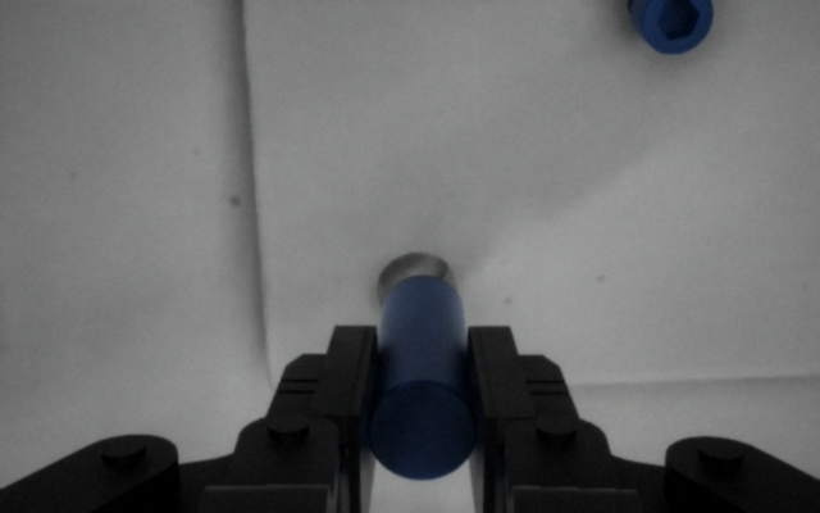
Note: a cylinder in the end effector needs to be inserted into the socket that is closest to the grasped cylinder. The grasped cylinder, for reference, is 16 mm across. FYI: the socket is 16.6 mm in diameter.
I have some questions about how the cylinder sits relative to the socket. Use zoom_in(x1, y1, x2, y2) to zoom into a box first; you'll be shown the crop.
zoom_in(190, 133, 570, 513)
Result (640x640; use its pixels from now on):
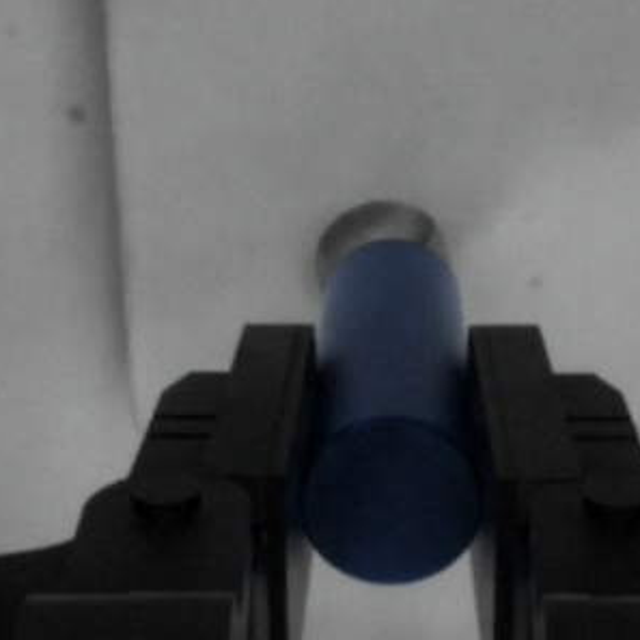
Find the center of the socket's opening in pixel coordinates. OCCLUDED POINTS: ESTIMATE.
[382, 263]
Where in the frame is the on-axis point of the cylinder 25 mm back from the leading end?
[391, 388]
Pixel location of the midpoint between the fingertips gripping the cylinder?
[391, 446]
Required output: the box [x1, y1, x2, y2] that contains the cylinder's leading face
[323, 237, 461, 367]
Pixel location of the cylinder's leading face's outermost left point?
[324, 314]
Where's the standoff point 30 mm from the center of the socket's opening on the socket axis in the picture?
[406, 390]
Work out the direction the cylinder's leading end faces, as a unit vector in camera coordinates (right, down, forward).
[0.01, -0.28, 0.96]
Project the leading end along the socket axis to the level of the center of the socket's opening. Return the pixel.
[381, 249]
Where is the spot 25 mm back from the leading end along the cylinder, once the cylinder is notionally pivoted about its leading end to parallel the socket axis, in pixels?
[414, 420]
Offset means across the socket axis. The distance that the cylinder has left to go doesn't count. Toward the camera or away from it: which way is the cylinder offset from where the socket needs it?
Toward
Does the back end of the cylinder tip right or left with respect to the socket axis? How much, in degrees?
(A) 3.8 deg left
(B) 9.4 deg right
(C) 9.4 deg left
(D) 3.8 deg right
A
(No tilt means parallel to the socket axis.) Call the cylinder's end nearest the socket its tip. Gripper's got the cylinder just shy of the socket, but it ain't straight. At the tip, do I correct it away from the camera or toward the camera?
Toward
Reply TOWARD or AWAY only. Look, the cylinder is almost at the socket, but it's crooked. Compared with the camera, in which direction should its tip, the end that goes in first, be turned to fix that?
TOWARD
